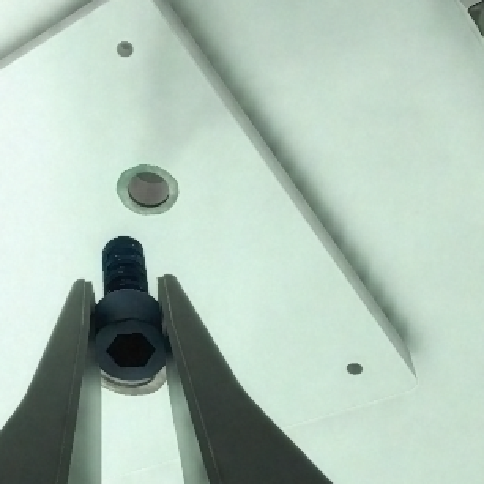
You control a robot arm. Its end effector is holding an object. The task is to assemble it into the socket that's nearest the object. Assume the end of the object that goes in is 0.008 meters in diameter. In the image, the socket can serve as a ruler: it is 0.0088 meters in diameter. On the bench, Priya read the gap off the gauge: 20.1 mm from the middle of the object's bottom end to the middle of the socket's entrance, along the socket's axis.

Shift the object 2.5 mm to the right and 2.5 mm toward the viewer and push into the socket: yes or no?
No. Tilt the object's rear end 9° to the left and 5° away from the viewer, pivoting on its leading end. Then make that move, and push it straight in.
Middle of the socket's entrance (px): (148, 190)
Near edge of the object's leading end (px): (126, 234)
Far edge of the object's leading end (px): (119, 270)
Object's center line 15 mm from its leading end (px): (126, 300)
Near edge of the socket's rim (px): (151, 172)
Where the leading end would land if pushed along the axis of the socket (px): (134, 196)
